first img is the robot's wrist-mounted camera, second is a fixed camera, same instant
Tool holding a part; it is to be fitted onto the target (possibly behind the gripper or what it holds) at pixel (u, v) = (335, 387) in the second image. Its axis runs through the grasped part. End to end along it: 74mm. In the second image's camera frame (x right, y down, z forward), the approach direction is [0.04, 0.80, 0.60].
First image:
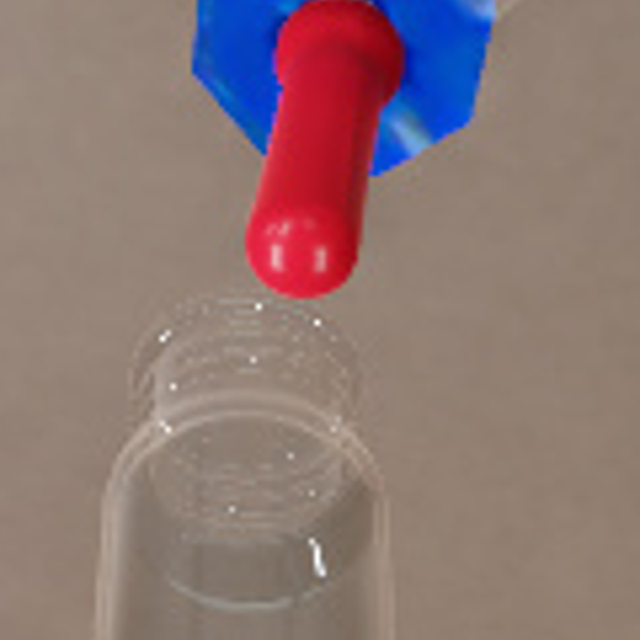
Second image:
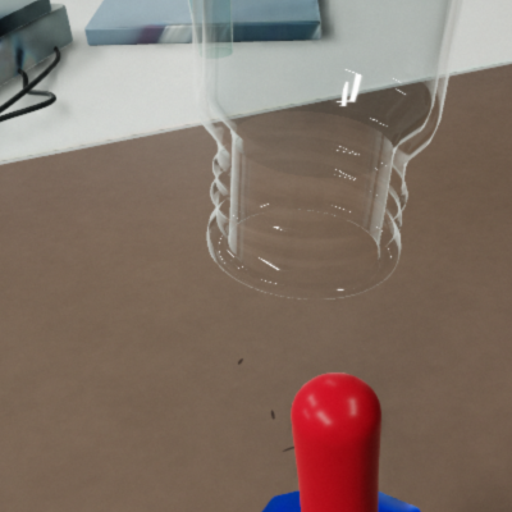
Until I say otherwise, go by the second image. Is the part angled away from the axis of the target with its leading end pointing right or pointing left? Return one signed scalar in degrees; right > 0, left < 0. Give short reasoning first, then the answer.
Leading end at [303, 249]
20 mm back along its center line: [318, 89]
If it were straight, that would be at [293, 91]
The difference has a component of 24.9 px right
At about 9.36 px/mm, that's 24.9 / 9.36 = 2.7 mm
Its tail end leans asin(2.7 / 20) = 8° that way, so its leading end points left
Answer: -8
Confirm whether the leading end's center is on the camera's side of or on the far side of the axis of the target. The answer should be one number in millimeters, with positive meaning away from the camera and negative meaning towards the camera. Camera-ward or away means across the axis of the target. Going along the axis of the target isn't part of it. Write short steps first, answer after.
The second image: leading end at [303, 249], target at [335, 387]
The first image: leading end at [247, 376], target at [296, 272]
Let g be the gap along the axis, d the offset away from the second image's camera, and s the offset to the right in the second image
s ≈ -3.3 mm
In the second image it looks 16.9 mm out along the axis: 0.73 g + 0.68 d + 0.01 s = 16.9
In the first image it looks 11.1 mm out along the axis: 0.62 g - 0.77 d + 0.15 s = 11.1
Solving: g = 21.3 mm, d = 2.1 mm
Answer: 2.1
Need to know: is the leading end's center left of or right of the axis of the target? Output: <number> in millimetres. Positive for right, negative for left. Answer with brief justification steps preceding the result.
Leading end at [303, 249], target at [335, 387]
Gap along the axis ≈ 21.3 mm
Pushed straight on, it lands at [311, 378]
Its miss has a component of 23.6 px left
Scale that way ≈ 7.26 px/mm
Offset = 23.6 / 7.26 = 3.3 mm
Answer: -3.3
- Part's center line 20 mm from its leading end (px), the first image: [245, 519]
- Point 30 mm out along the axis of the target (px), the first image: [258, 459]
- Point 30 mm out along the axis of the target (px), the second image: [328, 192]
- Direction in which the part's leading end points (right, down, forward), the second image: [-0.09, 0.82, 0.57]
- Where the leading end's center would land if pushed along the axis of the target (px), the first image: [275, 247]
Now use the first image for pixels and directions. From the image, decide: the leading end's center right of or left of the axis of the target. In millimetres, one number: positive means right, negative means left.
-2.8
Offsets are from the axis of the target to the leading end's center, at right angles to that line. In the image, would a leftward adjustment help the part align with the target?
No
